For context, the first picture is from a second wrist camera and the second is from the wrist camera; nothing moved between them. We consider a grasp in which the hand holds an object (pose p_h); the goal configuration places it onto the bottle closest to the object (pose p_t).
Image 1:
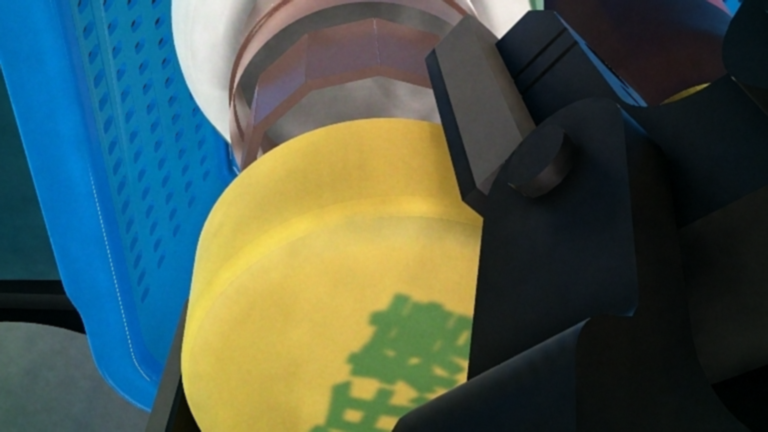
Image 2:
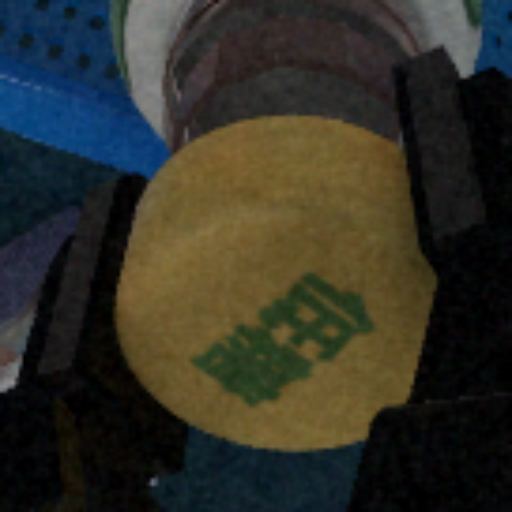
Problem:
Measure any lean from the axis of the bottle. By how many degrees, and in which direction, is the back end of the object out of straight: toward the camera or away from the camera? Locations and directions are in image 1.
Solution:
3°, toward the camera
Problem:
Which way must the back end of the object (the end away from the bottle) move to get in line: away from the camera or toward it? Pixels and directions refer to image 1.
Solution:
Away from the camera
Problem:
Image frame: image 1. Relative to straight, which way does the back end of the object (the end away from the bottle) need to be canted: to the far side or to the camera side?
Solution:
Far side
